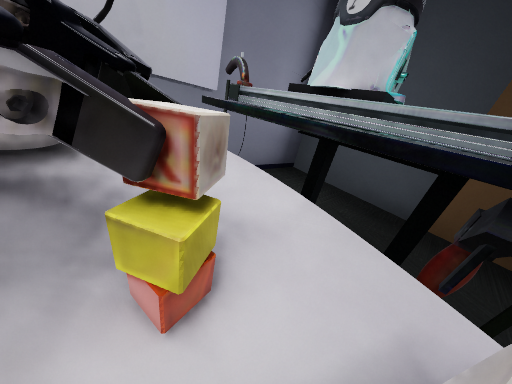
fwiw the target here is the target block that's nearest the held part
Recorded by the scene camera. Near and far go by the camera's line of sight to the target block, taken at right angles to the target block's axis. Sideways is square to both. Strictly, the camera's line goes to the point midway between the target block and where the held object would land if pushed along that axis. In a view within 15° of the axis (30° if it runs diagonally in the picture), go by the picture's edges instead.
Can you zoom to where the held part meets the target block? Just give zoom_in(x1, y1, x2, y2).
zoom_in(30, 80, 250, 300)
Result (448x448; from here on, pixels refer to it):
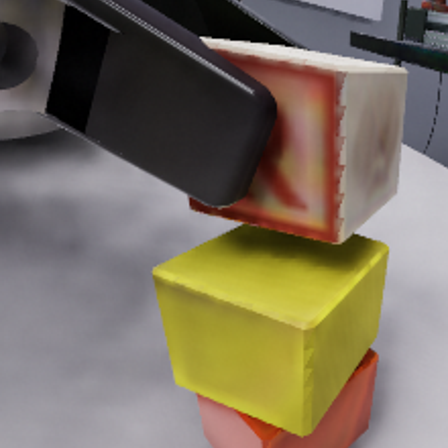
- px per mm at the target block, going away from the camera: 2.8
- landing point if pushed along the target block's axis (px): (308, 229)
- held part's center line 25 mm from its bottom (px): (305, 75)
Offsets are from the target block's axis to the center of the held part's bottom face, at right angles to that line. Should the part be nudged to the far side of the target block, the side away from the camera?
No
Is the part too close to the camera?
No.
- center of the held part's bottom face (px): (308, 202)
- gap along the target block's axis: 6.6 mm
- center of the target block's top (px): (288, 253)
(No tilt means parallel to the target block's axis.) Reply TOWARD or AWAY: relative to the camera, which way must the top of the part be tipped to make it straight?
TOWARD
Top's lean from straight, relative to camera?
2° away from the camera.
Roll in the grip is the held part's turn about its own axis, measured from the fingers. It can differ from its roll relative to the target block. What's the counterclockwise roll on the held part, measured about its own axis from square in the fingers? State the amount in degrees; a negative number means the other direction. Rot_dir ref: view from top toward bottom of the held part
-7
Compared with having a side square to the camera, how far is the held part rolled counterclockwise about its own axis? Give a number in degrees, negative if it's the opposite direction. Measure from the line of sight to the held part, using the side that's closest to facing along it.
-31
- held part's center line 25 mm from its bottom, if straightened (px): (310, 76)
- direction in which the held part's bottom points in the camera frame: [-0.15, 0.89, 0.42]
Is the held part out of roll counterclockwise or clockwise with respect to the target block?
counterclockwise
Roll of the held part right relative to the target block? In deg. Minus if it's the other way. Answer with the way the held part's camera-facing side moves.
+4
